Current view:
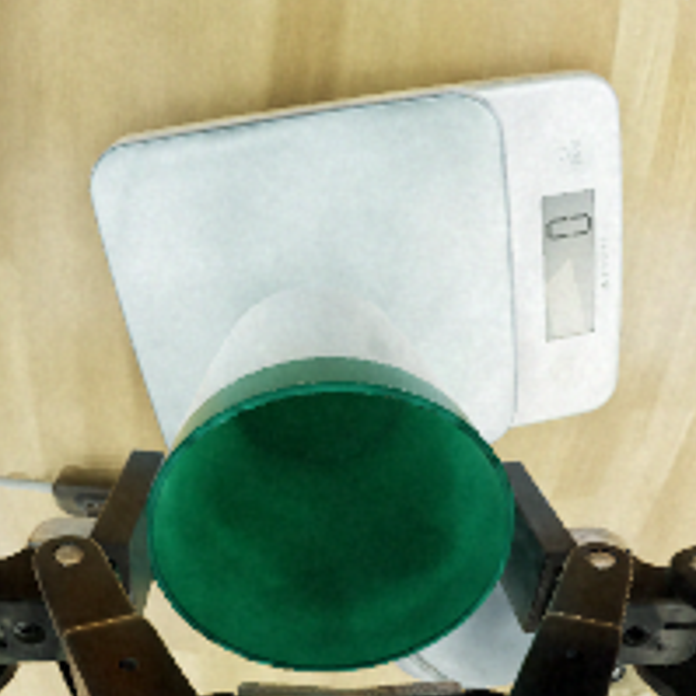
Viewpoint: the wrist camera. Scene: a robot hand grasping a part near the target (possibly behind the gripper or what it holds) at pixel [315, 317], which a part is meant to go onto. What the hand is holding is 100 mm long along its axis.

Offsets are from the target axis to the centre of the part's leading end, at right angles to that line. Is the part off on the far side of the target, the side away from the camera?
Yes

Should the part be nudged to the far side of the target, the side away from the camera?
No

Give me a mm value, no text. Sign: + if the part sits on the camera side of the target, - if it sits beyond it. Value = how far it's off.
-9

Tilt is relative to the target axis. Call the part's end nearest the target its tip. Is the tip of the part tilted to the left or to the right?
The tip is tilted to the left.

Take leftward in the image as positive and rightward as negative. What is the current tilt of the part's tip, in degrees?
3°

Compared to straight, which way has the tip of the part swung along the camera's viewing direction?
Away from the camera

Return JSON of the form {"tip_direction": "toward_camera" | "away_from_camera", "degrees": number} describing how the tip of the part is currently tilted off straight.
{"tip_direction": "away_from_camera", "degrees": 11}
